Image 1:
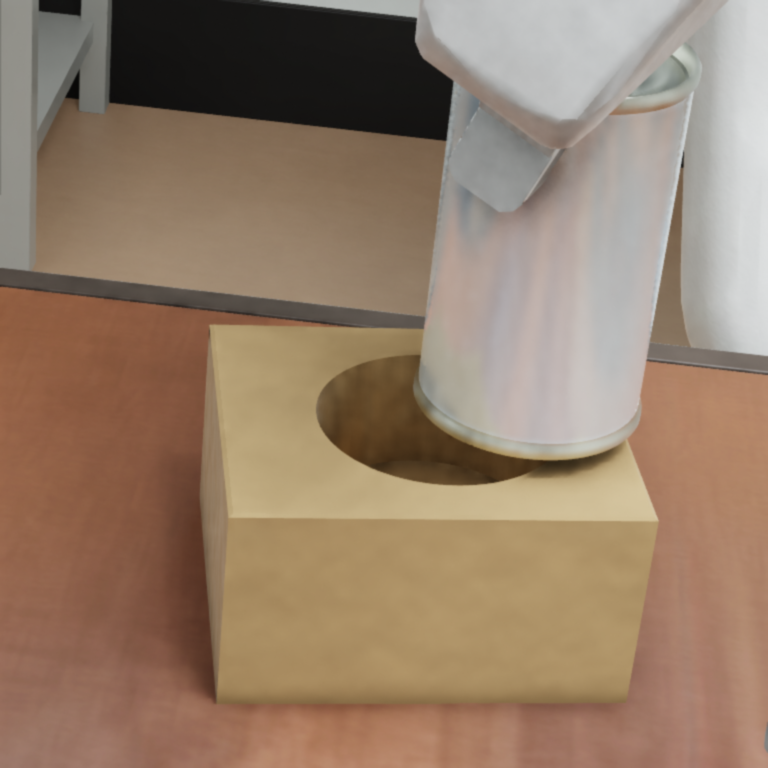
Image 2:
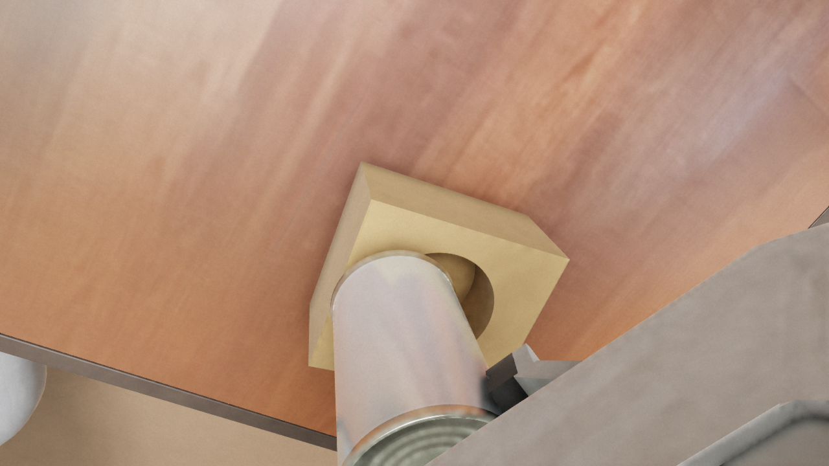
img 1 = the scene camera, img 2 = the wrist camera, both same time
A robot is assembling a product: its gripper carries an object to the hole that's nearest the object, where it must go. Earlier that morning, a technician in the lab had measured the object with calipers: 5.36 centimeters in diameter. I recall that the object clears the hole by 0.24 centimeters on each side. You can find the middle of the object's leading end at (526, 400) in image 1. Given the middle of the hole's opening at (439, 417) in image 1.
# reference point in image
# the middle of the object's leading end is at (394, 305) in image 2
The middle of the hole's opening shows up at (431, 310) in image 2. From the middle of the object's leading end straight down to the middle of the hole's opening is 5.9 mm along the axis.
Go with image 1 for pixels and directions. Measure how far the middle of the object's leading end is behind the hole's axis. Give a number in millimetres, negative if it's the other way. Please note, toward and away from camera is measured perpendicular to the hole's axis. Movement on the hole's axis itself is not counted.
3
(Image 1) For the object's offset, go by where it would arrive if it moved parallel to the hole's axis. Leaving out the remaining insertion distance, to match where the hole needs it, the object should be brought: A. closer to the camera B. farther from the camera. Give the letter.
A
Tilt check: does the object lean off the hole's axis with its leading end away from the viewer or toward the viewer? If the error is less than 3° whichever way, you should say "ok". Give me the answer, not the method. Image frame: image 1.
ok
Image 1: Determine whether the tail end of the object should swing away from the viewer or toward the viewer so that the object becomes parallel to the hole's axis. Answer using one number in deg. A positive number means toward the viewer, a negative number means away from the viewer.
0.5
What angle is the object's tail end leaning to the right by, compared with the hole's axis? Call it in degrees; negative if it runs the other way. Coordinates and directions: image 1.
0.4
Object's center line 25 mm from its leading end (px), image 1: (540, 307)
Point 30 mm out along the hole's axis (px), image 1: (452, 305)
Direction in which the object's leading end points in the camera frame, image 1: [-0.10, 0.86, 0.50]
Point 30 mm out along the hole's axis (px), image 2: (447, 353)
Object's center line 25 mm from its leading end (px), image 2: (402, 341)
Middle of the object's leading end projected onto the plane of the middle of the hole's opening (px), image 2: (392, 297)
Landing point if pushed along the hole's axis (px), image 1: (523, 422)
